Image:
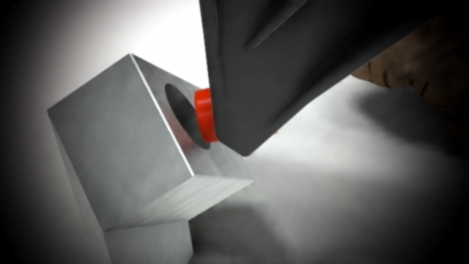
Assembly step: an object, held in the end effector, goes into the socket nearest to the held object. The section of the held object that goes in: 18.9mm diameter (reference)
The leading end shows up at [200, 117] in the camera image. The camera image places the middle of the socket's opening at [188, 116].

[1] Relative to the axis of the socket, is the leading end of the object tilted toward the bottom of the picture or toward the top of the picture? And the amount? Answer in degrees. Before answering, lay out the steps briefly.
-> Leading end at [200, 117]
10 mm back along its center line: [231, 111]
If it were straight, that would be at [227, 100]
The difference has a component of 11.6 px toward the bottom of the picture
At about 3.18 px/mm, that's 11.6 / 3.18 = 3.6 mm
Its tail end leans asin(3.6 / 10) = 21° that way, so its leading end points toward the top of the picture
Answer: Up, 21 degrees
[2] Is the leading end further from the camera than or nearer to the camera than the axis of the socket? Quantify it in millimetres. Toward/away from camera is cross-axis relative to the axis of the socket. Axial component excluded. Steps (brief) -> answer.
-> Leading end at [200, 117], socket at [188, 116]
Gap along the axis ≈ 3.7 mm
Pushed straight in, it lands at [191, 123]
Its miss has a component of 0.9 px nearer to the camera
Scale that way ≈ 0.82 px/mm
Offset = 0.9 / 0.82 = 1.1 mm
Answer: Nearer, 1.1 mm
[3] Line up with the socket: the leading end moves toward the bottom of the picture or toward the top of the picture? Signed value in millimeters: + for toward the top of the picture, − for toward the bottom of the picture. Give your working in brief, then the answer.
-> Leading end at [200, 117], socket at [188, 116]
Gap along the axis ≈ 3.7 mm
Pushed straight in, it lands at [191, 123]
Its miss has a component of 7.3 px toward the bottom of the picture
Scale that way ≈ 3.13 px/mm
Offset = 7.3 / 3.13 = 2.3 mm
Answer: +2.3
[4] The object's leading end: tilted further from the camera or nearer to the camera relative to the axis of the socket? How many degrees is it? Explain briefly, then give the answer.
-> If it were straight, the object would be seen about 76° from end-on
It's seen about 81° from end-on
Its tail end leans 81 - 76 = 5° further from the camera, so its leading end points nearer to the camera
Answer: Nearer, 5 degrees
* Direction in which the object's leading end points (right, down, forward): [-0.98, 0.18, 0.11]
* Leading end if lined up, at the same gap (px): [197, 110]
